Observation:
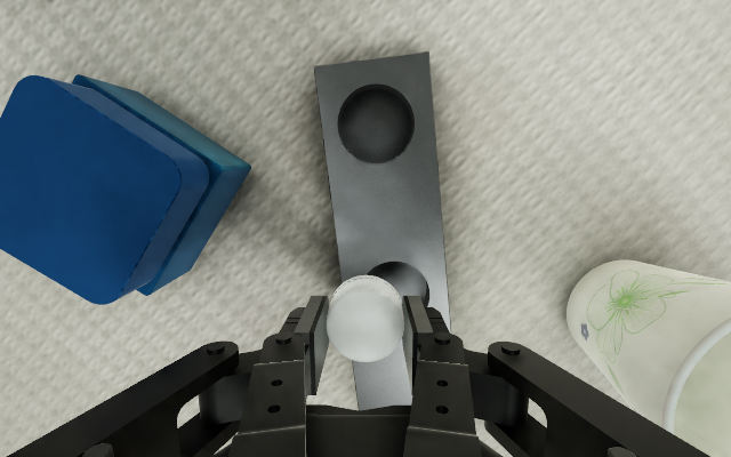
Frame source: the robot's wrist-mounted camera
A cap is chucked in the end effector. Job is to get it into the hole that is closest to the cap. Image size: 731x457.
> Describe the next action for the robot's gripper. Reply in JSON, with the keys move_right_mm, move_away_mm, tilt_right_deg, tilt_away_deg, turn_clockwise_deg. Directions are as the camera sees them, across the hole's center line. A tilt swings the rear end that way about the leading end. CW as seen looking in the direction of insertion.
{"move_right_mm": 13.0, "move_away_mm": -2.7, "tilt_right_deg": 0, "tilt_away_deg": 1, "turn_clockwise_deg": 0}
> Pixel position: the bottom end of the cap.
x=366, y=310
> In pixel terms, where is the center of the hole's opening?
x=394, y=295
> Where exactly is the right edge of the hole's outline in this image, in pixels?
x=429, y=294
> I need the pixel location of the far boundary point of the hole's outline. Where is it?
x=395, y=329
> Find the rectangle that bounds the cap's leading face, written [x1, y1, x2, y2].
[329, 275, 402, 343]
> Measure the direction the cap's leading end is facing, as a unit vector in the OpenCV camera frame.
[0.02, -0.16, 0.99]
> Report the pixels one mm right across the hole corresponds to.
2.2
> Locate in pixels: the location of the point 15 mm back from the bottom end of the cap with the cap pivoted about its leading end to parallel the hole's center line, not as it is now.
x=365, y=324
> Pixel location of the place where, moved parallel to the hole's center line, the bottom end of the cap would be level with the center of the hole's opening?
x=366, y=302
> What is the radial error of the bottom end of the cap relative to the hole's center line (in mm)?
13 mm
